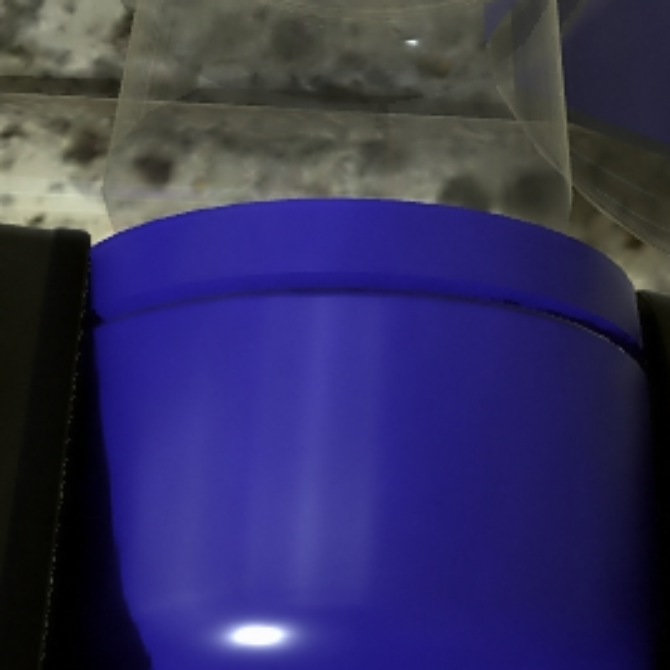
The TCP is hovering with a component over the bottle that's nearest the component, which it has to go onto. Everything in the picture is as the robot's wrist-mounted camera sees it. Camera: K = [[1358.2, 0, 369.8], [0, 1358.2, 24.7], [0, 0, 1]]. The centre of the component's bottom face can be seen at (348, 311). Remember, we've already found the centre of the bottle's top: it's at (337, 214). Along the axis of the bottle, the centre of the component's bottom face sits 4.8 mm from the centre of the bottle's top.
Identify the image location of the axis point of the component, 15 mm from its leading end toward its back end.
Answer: (342, 612)
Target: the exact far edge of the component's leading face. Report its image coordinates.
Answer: (342, 390)
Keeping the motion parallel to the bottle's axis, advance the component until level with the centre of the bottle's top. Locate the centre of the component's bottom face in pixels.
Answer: (351, 235)
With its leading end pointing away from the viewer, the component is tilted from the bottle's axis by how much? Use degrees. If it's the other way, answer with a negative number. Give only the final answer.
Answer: -10
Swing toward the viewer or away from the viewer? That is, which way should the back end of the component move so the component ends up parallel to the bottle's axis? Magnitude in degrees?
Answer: Toward, 10 degrees
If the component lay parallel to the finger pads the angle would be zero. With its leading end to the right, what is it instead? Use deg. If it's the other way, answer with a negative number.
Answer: -1
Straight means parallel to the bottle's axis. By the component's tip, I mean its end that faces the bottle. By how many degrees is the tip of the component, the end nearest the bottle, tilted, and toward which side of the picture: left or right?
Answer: 2° to the left
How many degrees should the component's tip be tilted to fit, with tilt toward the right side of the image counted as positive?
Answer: 2°
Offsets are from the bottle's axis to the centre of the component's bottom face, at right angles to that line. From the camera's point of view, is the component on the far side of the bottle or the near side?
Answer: The far side
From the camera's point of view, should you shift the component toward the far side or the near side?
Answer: The near side
